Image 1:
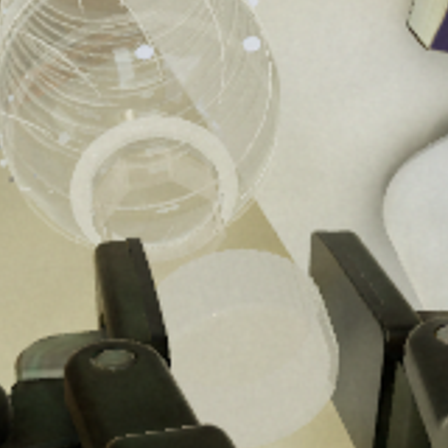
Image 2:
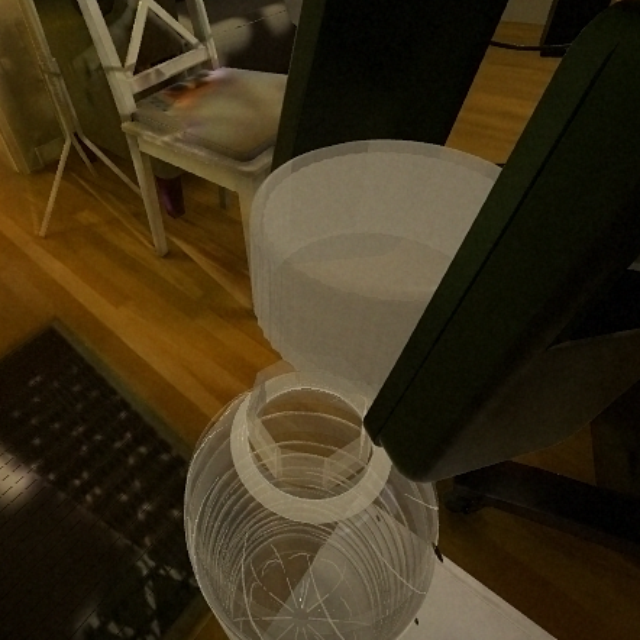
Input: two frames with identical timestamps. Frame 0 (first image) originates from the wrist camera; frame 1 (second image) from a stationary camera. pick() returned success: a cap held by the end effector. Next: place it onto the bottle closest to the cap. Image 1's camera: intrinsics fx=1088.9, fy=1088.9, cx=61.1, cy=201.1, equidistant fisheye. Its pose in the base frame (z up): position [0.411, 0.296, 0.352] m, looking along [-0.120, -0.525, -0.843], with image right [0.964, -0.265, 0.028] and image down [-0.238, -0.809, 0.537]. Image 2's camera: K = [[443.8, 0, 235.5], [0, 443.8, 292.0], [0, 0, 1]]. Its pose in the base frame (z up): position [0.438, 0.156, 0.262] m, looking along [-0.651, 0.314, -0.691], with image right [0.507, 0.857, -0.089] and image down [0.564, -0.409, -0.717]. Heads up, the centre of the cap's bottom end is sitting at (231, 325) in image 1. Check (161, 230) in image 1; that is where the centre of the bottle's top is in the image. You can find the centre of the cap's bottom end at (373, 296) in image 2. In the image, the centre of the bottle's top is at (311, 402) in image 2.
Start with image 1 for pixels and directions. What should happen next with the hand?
Shift the cap 8.1 mm to the left and 2.3 mm away from the viewer. Then push it straight on.
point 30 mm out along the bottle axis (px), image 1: (181, 337)
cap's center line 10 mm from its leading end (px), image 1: (241, 367)
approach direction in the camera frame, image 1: [-0.03, -0.54, 0.84]
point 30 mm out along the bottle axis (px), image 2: (317, 281)
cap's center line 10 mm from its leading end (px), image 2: (386, 228)
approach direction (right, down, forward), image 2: [0.09, 0.72, 0.69]
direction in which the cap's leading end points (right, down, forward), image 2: [0.08, 0.72, 0.69]
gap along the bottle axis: 32.5 mm
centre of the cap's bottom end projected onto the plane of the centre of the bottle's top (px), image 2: (350, 431)
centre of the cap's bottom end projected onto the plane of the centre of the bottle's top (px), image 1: (203, 210)
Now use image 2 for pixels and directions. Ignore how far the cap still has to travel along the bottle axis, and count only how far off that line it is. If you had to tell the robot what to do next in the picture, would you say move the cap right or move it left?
I'd say move it left.
